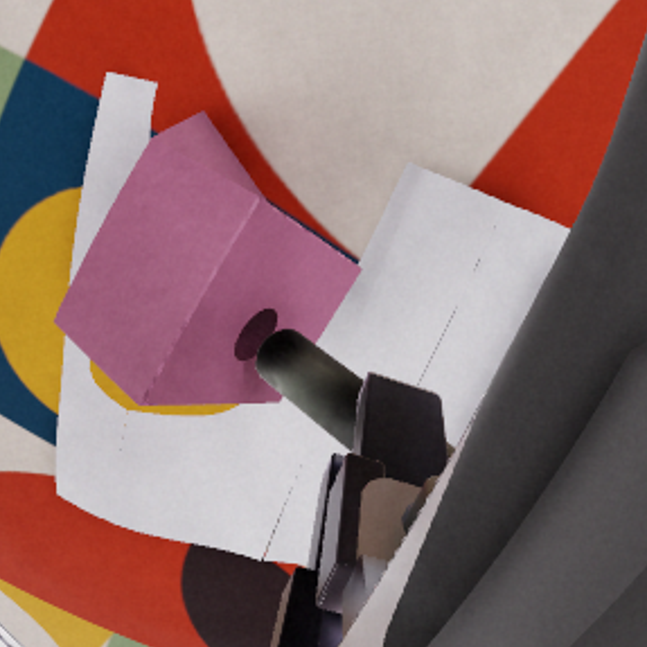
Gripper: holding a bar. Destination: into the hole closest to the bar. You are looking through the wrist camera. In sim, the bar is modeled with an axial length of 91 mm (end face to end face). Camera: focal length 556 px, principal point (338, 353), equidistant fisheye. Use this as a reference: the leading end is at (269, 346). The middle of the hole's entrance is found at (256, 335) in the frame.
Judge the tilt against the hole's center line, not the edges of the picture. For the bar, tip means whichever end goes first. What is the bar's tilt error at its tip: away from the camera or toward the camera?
The tip is off by 9° away from the camera.
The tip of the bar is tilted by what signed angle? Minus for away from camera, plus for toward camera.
-9°
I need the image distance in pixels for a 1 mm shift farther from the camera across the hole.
1.7
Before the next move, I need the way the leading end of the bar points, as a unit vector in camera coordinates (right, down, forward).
[-0.71, -0.52, 0.47]
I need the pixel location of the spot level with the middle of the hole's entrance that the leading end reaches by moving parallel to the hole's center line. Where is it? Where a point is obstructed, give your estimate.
(257, 338)
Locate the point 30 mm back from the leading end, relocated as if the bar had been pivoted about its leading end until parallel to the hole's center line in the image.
(359, 410)
